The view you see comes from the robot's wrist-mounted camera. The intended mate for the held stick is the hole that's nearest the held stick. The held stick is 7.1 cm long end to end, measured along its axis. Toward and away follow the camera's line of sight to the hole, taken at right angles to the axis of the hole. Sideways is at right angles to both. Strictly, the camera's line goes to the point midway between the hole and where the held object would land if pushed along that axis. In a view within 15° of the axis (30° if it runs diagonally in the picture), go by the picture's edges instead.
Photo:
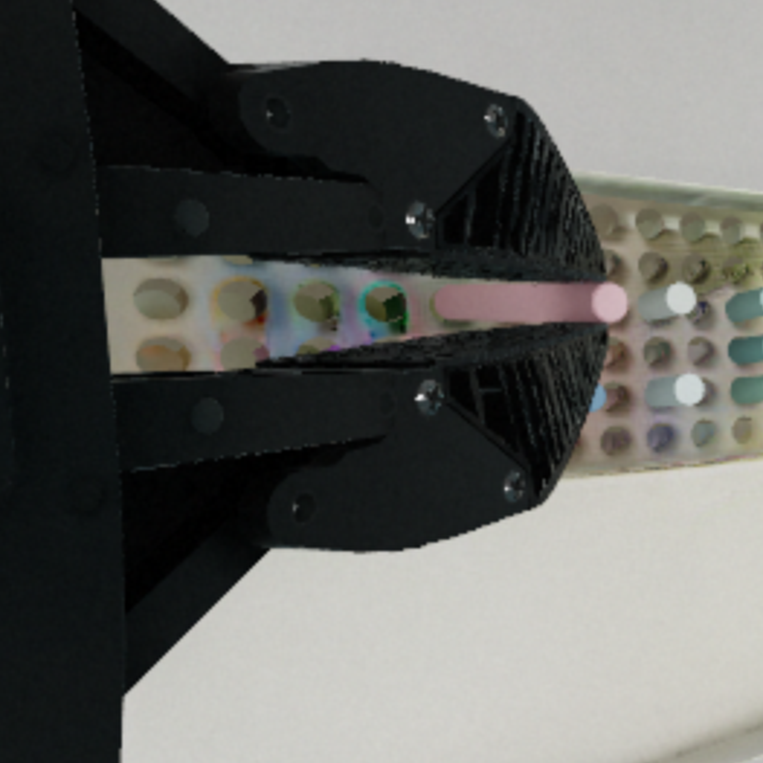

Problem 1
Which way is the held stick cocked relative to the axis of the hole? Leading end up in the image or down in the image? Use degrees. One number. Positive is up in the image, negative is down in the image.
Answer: 9
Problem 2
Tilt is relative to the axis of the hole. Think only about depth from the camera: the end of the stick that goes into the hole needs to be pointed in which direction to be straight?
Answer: Away from the camera
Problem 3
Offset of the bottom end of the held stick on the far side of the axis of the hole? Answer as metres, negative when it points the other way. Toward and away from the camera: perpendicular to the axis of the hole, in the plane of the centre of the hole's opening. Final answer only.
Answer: -0.0003
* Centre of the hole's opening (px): [448, 305]
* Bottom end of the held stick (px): [452, 302]
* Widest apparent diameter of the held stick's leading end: 37 px
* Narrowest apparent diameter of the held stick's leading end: 34 px
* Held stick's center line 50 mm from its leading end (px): [557, 302]
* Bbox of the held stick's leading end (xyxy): [434, 285, 470, 320]
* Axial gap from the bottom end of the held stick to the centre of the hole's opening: 0.0048 m
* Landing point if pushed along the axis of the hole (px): [446, 304]
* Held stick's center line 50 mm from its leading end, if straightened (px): [525, 273]
